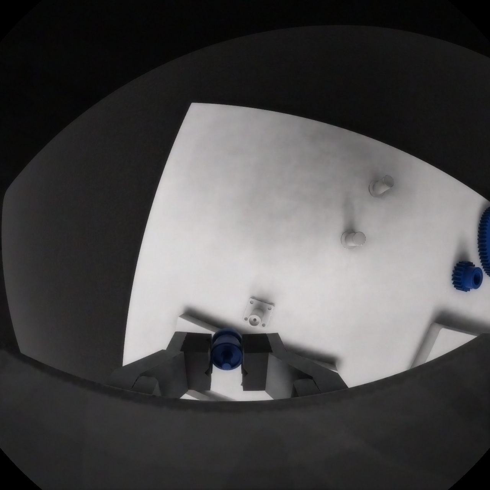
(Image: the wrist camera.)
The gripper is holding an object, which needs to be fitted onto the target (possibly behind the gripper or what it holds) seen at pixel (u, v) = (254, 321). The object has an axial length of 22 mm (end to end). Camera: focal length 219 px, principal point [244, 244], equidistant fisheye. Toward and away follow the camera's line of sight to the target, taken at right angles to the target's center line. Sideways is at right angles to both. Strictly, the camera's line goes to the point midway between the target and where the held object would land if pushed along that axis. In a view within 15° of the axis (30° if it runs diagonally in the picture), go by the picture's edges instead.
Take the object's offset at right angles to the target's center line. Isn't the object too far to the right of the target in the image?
No

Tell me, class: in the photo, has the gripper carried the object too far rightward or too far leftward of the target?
It has carried it too far leftward.

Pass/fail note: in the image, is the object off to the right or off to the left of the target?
Off to the left

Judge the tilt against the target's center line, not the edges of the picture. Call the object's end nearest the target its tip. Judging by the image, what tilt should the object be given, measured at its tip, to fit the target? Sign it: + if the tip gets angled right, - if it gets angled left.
13.3°

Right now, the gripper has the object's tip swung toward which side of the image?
Left

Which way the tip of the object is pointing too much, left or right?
It points too much to the left.
